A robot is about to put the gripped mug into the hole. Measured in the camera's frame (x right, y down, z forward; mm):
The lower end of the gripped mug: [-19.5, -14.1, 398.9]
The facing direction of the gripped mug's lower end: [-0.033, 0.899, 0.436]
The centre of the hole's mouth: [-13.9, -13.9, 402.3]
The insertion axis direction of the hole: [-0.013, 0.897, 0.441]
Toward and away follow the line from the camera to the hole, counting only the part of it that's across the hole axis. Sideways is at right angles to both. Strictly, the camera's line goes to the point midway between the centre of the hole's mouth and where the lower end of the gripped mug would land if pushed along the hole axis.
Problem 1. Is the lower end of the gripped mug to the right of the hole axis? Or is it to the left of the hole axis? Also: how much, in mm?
left, 6 mm
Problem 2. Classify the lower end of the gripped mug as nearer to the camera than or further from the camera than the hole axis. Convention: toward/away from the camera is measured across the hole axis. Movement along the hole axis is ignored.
nearer
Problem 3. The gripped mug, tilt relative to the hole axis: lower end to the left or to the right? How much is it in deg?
left, 1°
